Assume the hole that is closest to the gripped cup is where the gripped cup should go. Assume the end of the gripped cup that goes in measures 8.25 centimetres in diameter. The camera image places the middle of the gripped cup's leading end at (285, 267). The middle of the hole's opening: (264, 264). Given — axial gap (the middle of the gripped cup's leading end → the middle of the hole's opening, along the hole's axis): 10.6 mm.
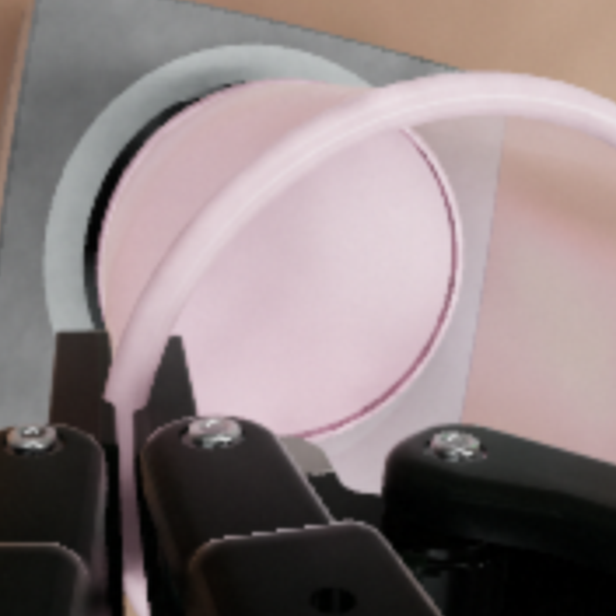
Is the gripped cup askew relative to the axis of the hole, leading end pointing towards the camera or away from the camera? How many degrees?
5° away
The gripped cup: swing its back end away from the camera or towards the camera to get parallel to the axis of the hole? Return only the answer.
away
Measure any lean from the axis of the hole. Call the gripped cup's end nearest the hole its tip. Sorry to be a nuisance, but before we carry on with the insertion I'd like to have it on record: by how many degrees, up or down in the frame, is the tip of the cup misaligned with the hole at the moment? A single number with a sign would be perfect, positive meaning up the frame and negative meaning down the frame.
+11°
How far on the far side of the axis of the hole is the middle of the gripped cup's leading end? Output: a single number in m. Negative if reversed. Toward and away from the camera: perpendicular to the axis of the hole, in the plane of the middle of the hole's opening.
0.001
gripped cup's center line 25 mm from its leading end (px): (317, 297)
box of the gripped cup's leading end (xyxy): [97, 79, 456, 440]
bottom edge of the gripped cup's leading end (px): (245, 439)
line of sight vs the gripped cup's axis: 20°
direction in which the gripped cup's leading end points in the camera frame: [-0.22, -0.31, 0.93]
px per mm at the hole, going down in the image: 4.3
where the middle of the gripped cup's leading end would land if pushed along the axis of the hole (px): (268, 264)
